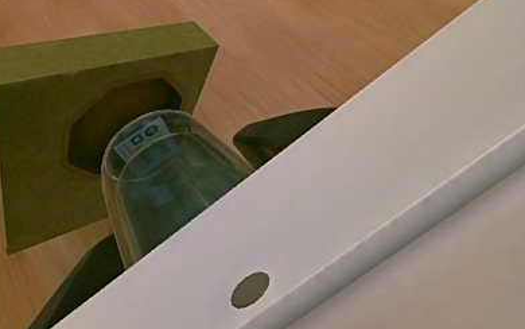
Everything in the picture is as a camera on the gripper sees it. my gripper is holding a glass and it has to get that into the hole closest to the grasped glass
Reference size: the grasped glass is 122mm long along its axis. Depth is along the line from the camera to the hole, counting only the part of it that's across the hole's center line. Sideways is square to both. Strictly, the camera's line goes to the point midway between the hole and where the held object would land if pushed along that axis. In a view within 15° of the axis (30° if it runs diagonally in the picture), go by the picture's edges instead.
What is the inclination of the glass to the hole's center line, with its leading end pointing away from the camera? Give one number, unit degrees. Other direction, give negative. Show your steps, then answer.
If it were straight, the glass would be seen about 60° from end-on
It's seen about 55° from end-on
Its rear end leans 60 - 55 = 5° toward the camera, so its leading end points away from the camera
Answer: 5
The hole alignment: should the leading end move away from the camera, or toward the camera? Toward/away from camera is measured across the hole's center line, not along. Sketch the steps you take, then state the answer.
Leading end at (146, 147), hole at (126, 129)
Gap along the axis ≈ 4.3 mm
Pushed straight in, it lands at (142, 140)
Its miss has a component of 18.2 px away from the camera
Scale that way ≈ 1.15 px/mm
Offset = 18.2 / 1.15 = 15.8 mm
Answer: Toward
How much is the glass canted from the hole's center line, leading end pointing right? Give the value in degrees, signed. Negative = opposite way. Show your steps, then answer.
Leading end at (146, 147)
30 mm back along its center line: (178, 194)
If it were straight, that would be at (180, 195)
The difference has a component of 1.3 px left
At about 2.29 px/mm, that's 1.3 / 2.29 = 0.6 mm
Its rear end leans asin(0.6 / 30) = 1° that way, so its leading end points right
Answer: 1
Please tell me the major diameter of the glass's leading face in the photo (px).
99 px
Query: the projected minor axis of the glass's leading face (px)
57 px
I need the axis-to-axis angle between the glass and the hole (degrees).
5°
